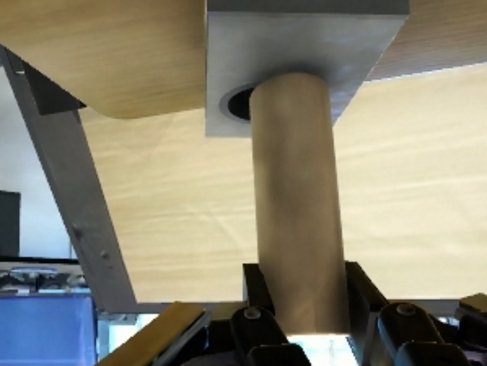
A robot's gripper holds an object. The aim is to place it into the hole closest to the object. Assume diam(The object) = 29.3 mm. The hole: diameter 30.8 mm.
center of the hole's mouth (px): (265, 105)
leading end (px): (288, 96)
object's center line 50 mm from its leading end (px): (298, 225)
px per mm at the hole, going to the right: 2.5
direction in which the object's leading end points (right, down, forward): [-0.04, -0.98, 0.18]
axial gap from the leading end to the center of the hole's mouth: 3.1 mm
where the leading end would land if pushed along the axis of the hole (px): (288, 88)

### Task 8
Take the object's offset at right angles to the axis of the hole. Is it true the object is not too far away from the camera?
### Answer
Yes

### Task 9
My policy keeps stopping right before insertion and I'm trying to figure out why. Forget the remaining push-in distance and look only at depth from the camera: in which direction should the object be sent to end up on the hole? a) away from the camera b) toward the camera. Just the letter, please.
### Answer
a

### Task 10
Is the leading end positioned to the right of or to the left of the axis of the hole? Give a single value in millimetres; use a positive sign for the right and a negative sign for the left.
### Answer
8.9

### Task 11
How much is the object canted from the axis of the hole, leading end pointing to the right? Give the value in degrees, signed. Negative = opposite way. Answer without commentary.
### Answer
-2.7

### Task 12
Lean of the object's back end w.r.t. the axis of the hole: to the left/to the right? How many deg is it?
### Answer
right, 2.7 deg

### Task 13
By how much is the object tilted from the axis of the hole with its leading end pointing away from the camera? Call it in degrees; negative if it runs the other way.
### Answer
6.5
